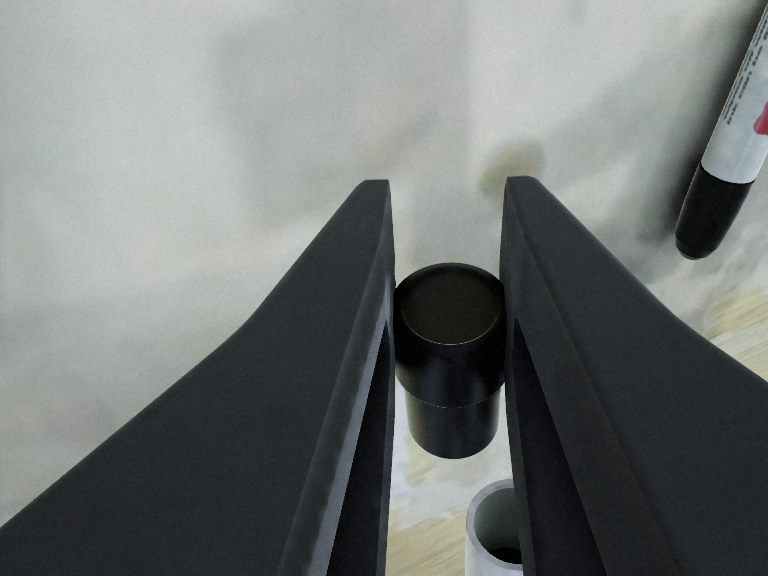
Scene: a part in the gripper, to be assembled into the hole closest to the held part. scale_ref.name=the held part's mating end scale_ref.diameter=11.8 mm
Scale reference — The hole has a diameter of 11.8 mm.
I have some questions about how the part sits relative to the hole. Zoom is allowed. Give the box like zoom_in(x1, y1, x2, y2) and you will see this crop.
zoom_in(190, 116, 650, 576)
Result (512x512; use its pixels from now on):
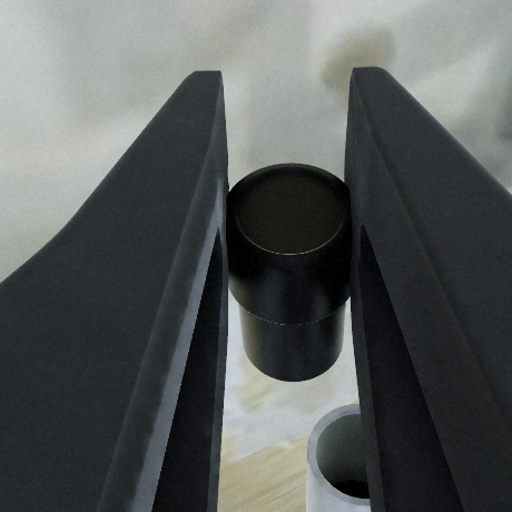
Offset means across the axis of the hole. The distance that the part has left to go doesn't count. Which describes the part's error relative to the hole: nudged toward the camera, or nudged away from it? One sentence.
It's nudged away from the camera.
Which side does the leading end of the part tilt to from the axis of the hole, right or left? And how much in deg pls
0 deg
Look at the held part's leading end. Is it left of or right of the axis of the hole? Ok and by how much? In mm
9 mm left
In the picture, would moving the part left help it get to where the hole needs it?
No
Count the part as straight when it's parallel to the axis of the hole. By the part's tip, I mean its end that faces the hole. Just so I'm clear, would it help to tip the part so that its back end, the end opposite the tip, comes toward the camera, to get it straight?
No
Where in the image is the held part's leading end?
(292, 339)
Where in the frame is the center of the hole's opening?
(363, 452)
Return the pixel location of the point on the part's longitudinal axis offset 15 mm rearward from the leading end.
(290, 264)
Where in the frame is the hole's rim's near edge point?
(362, 498)
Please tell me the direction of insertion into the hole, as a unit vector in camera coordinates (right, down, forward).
[0.07, 0.71, 0.71]
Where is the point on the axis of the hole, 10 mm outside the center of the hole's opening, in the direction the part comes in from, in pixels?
(368, 410)
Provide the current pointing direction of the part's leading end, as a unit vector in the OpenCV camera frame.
[0.08, 0.65, 0.76]
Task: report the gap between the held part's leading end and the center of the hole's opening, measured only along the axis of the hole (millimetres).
17
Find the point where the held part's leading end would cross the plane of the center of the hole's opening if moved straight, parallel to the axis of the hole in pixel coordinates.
(292, 414)
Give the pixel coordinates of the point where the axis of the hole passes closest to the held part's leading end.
(371, 378)
